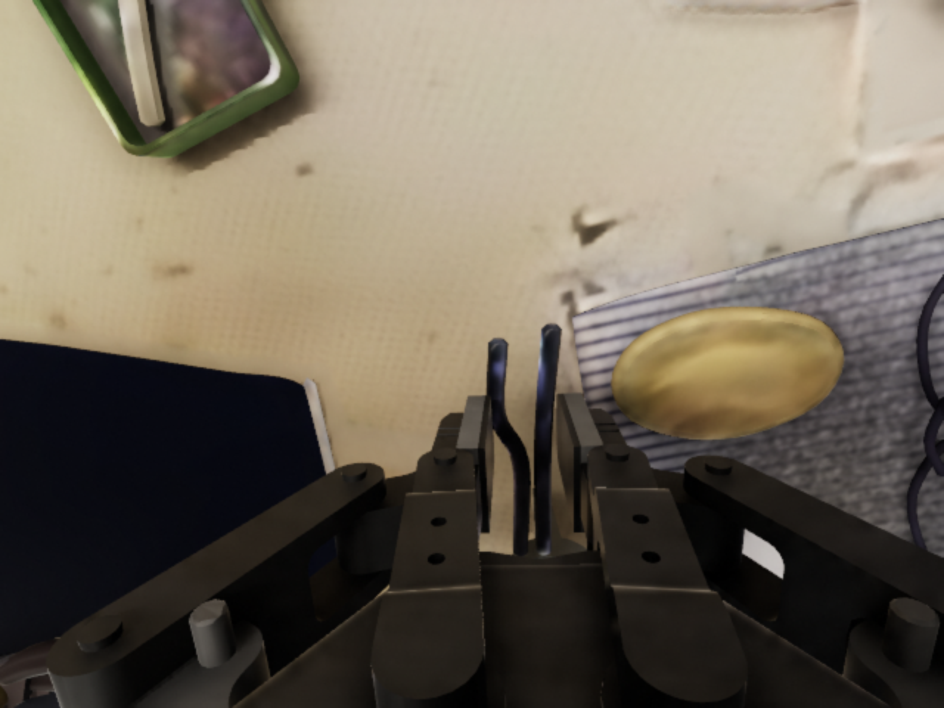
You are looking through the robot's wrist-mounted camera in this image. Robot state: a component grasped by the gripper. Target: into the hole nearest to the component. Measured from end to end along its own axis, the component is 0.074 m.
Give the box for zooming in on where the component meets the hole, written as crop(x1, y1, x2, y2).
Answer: crop(410, 410, 590, 590)
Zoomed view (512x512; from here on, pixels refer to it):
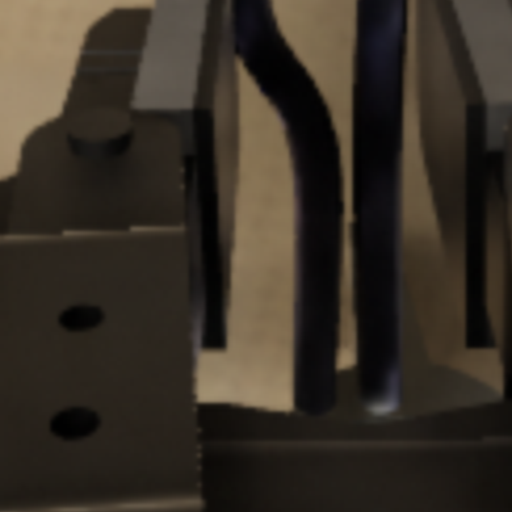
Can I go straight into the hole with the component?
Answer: Not yet. Shift the component 6.5 mm right and 1.5 mm to the near side. Then push it straight in.
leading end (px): (347, 411)
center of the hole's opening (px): (406, 435)
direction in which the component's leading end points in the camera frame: [0.01, 0.96, 0.29]
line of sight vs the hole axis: 52°
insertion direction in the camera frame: [0.04, 0.95, 0.30]
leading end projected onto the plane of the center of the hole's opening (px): (347, 424)
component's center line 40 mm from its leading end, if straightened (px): (342, 82)
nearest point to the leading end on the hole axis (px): (407, 423)
